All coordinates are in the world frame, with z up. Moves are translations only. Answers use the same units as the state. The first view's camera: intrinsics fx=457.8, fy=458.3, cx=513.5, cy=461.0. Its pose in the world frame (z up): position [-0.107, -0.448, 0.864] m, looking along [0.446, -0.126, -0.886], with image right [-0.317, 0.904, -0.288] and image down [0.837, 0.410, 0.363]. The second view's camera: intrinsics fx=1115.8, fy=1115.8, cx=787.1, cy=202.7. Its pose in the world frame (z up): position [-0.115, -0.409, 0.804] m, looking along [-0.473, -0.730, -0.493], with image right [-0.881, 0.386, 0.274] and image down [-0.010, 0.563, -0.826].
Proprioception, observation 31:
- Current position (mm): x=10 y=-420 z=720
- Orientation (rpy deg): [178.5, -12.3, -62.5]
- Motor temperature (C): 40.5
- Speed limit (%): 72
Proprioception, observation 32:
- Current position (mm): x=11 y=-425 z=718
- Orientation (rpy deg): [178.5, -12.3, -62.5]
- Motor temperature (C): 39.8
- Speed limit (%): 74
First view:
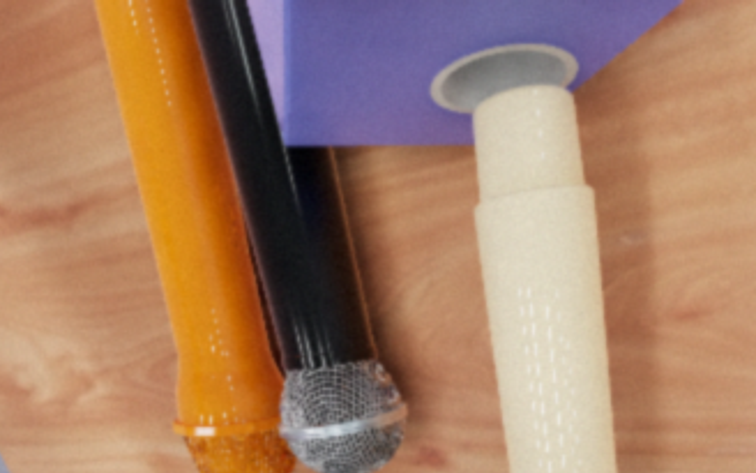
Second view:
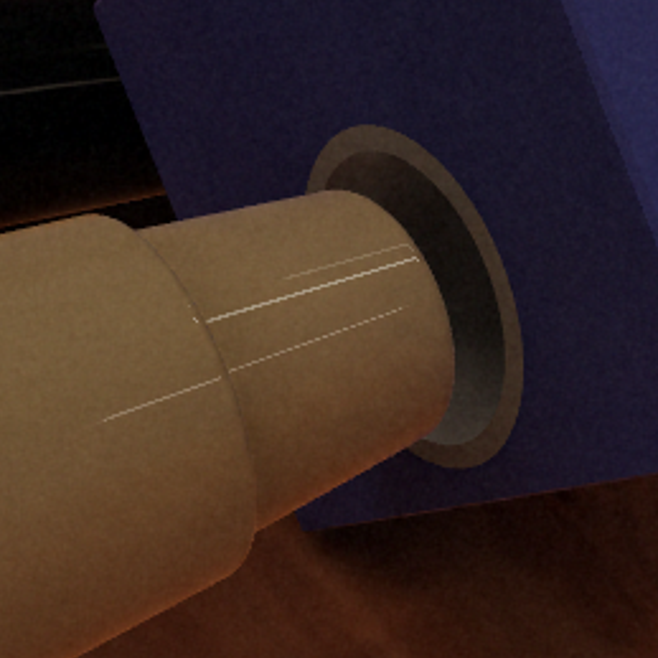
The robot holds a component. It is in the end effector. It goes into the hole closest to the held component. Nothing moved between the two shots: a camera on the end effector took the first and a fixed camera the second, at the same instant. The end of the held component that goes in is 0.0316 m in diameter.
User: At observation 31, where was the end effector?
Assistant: x=10 y=-420 z=720

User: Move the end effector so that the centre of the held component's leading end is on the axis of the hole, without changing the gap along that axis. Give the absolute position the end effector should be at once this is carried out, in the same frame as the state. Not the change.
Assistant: x=13 y=-430 z=713

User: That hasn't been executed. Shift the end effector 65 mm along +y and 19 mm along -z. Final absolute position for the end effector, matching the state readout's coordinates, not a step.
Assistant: x=11 y=-360 z=699
